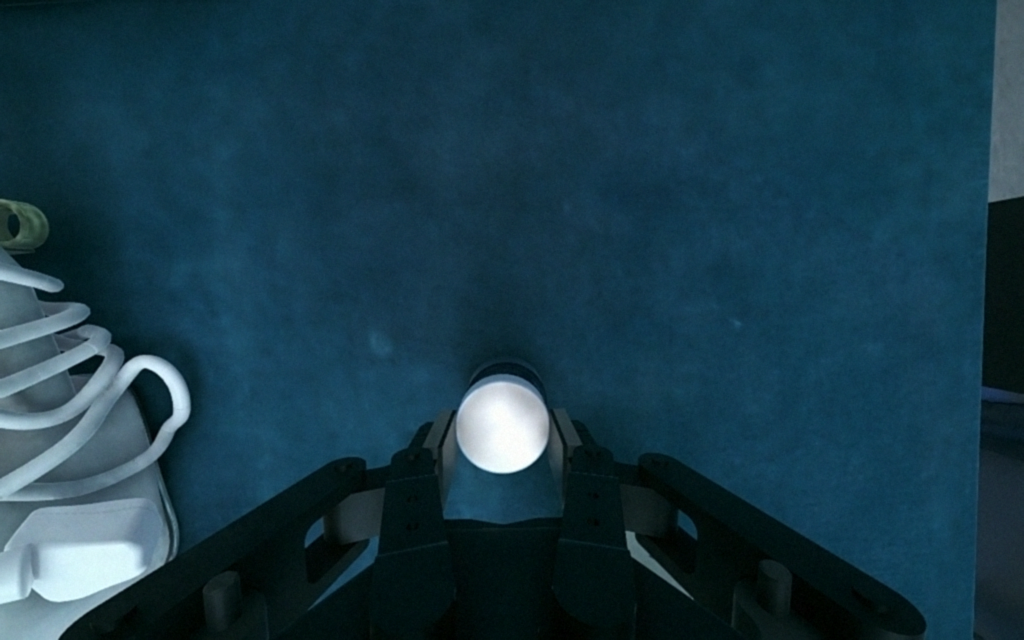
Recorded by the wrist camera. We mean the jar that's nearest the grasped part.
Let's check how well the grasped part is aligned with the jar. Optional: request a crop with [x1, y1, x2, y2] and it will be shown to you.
[410, 310, 580, 480]
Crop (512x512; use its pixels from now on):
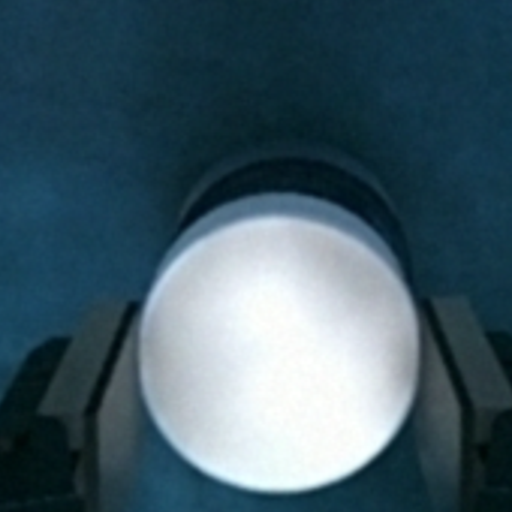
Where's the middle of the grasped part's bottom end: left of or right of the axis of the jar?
left
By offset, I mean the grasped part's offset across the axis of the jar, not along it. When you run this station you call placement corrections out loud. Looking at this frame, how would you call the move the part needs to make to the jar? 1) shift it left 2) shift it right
2
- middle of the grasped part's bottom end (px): (280, 324)
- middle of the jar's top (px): (291, 301)
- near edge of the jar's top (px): (286, 188)
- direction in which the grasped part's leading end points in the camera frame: [-0.02, -0.08, 1.00]
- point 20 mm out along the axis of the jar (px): (294, 350)
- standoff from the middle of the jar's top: 8.9 mm
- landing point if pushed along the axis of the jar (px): (279, 304)
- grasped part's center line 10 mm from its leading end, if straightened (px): (280, 350)
